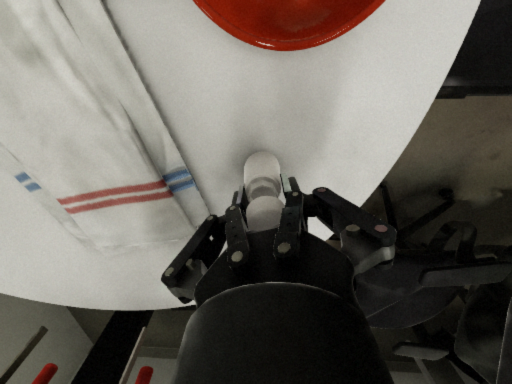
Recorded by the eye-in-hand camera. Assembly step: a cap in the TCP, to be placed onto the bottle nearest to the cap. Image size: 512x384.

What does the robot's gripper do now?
Tilt the cap's back end 4 degrees closer to the camera, pivoting on its leading end. Shift the cap 1.9 mm left. Then guide it straight on.

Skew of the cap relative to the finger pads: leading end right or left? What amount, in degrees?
0 degrees
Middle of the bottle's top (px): (262, 198)
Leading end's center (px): (266, 213)
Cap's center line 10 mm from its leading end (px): (266, 221)
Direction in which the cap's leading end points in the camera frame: [0.00, -0.55, 0.83]
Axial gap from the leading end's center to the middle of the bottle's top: 21.4 mm
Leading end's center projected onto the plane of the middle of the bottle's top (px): (265, 199)
